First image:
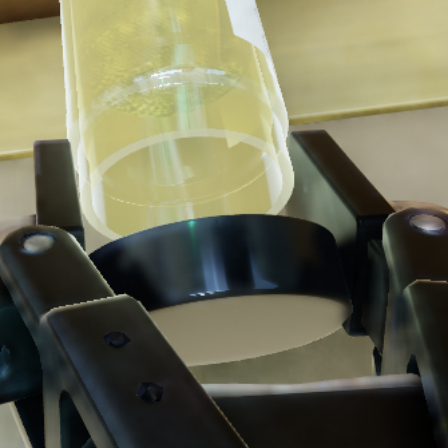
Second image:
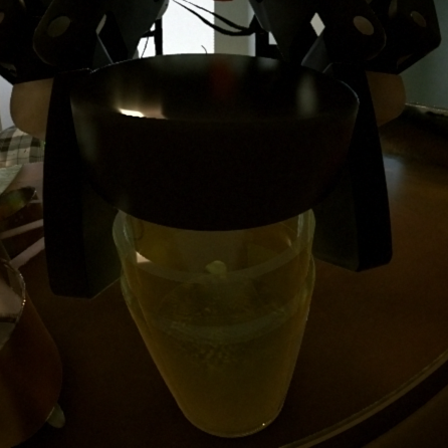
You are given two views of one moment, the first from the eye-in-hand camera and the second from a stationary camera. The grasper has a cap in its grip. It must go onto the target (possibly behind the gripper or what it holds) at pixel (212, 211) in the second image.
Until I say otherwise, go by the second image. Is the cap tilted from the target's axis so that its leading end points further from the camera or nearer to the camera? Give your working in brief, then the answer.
If it were straight, the cap would be seen about 75° from end-on
It's seen about 64° from end-on
Its rear end leans 75 - 64 = 11° nearer to the camera, so its leading end points further from the camera
So: Further

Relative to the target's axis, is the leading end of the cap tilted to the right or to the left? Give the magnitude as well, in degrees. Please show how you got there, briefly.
Leading end at [213, 140]
10 mm back along its center line: [215, 83]
If it were straight, that would be at [211, 82]
The difference has a component of 3.3 px to the right
At about 6.19 px/mm, that's 3.3 / 6.19 = 0.5 mm
Its rear end leans asin(0.5 / 10) = 3° that way, so its leading end points to the left
So: 3 degrees left
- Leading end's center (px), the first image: [202, 263]
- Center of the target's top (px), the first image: [186, 195]
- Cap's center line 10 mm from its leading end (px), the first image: [213, 322]
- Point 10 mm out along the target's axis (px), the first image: [194, 243]
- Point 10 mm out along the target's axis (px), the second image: [210, 162]
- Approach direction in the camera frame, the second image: [0.00, 0.94, 0.33]
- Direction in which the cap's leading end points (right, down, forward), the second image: [-0.08, 0.87, 0.49]
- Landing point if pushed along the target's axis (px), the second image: [216, 211]
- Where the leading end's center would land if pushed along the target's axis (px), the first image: [190, 194]
